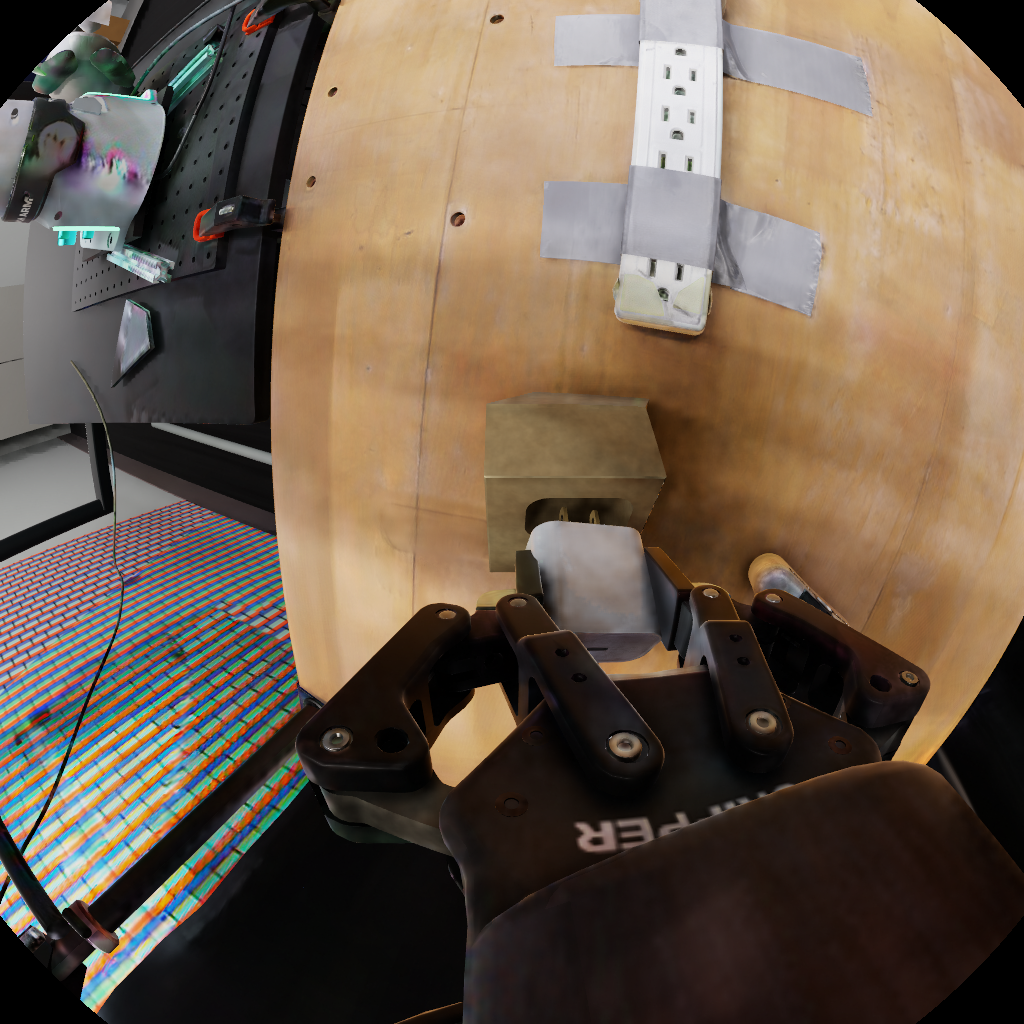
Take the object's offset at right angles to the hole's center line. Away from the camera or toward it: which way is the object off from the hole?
toward

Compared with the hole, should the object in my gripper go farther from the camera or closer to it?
It should go farther from the camera.

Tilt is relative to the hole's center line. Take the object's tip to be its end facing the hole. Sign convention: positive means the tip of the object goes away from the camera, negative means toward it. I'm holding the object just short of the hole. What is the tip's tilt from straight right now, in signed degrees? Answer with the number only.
3

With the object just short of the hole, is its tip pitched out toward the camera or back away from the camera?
Back away from the camera

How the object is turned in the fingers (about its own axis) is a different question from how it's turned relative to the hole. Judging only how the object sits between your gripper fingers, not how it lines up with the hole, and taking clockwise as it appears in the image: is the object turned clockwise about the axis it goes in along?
Yes

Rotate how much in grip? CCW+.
+9°

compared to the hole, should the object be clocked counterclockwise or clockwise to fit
counterclockwise

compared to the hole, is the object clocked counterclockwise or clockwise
clockwise

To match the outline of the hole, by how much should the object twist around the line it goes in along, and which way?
Anticlockwise, 9°.
